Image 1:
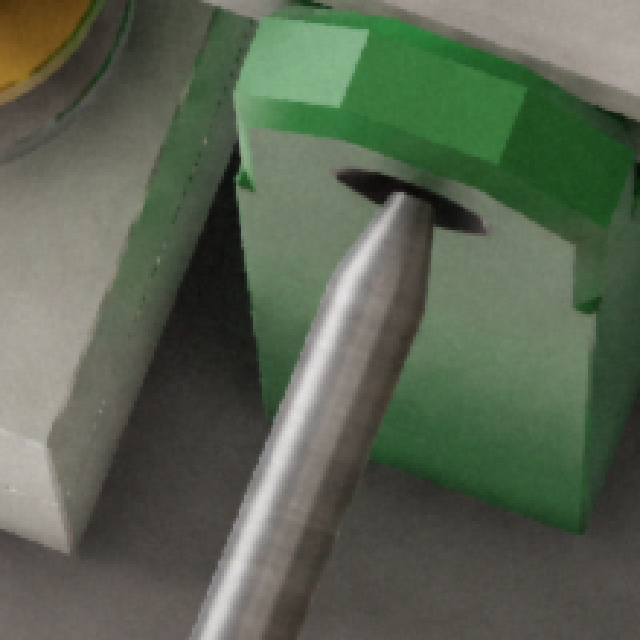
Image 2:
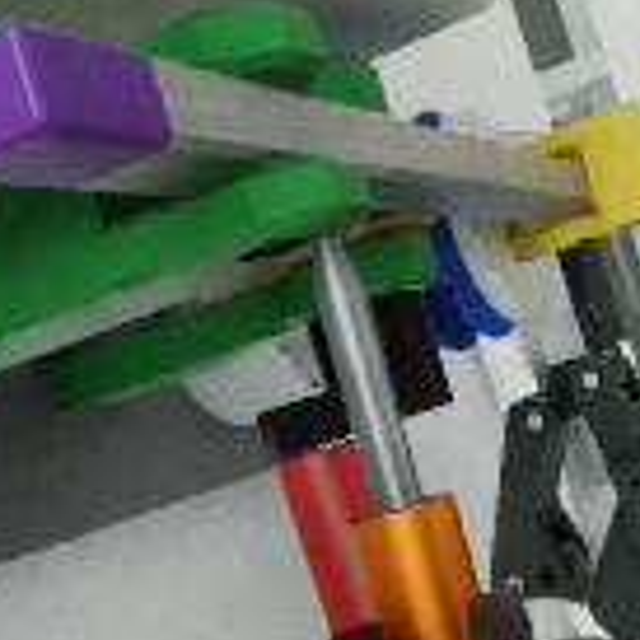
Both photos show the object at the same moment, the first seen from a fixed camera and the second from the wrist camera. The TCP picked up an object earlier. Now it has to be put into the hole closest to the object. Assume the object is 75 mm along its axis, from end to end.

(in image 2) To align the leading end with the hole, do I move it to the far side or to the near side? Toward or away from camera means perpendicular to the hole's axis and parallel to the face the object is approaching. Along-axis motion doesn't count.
Far side

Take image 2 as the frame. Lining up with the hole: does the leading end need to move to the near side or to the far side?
Far side

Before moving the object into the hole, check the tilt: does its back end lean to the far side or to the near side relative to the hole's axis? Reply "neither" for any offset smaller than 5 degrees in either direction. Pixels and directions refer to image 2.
neither
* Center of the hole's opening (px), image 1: (412, 200)
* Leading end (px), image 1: (414, 200)
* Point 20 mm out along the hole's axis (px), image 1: (292, 505)
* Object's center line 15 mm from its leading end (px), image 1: (324, 432)
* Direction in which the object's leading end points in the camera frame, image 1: [0.36, -0.91, 0.20]
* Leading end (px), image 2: (325, 241)
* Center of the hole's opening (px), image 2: (275, 248)
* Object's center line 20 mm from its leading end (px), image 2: (370, 401)
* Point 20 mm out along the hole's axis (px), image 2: (323, 406)
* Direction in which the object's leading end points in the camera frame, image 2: [-0.27, -0.96, -0.01]
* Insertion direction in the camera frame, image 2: [-0.29, -0.96, 0.00]
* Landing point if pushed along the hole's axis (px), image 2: (322, 231)
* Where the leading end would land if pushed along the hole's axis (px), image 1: (421, 182)
